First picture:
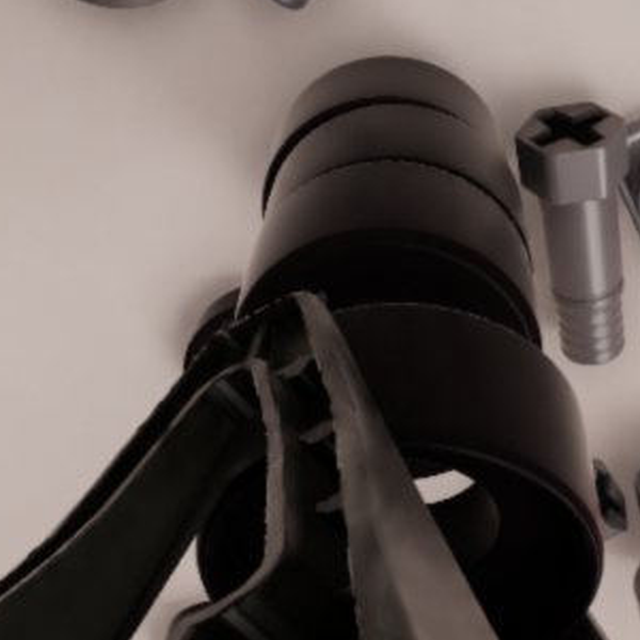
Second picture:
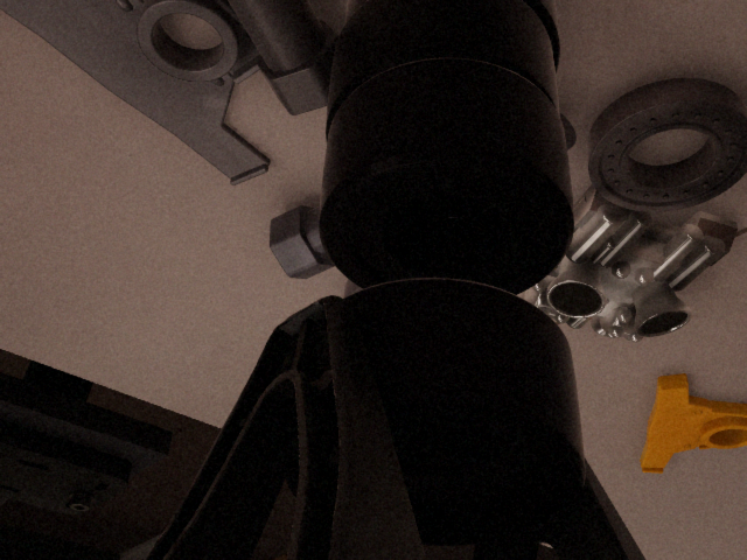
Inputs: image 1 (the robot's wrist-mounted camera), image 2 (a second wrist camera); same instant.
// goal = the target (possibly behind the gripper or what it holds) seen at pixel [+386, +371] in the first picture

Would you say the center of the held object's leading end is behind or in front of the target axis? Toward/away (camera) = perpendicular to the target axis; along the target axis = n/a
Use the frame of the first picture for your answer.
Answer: In front
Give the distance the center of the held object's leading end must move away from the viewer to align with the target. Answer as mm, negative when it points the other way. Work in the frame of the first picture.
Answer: 5
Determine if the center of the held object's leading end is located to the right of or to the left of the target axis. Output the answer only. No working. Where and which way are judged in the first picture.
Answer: Right
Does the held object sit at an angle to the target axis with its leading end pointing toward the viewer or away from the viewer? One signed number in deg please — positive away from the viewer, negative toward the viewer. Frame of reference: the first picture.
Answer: -5
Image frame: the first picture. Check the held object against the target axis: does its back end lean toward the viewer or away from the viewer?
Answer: Away
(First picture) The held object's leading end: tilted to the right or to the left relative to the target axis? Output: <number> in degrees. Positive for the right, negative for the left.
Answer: 0
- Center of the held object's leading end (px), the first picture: (402, 437)
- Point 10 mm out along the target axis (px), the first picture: (384, 415)
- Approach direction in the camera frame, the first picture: [-0.03, -0.38, 0.93]
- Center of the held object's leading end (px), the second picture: (433, 358)
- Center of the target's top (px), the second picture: (444, 243)
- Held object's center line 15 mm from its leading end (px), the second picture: (432, 438)
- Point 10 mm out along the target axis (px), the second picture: (444, 290)
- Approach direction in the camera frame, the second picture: [0.05, -0.82, 0.58]
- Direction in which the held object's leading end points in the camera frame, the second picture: [0.06, -0.76, 0.64]
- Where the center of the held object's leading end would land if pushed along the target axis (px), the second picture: (435, 260)
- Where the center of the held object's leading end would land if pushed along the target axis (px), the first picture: (404, 344)
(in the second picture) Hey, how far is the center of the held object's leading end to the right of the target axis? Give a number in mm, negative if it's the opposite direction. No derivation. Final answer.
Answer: -2
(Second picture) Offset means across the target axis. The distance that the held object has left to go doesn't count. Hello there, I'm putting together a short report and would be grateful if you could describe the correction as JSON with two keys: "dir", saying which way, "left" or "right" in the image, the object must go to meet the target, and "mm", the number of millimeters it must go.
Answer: {"dir": "right", "mm": 2}
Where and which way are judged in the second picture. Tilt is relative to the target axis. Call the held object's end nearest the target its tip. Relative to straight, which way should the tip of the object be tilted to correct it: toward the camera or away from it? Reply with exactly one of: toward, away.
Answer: toward
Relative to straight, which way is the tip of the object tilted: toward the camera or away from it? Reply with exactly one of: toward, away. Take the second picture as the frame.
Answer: away
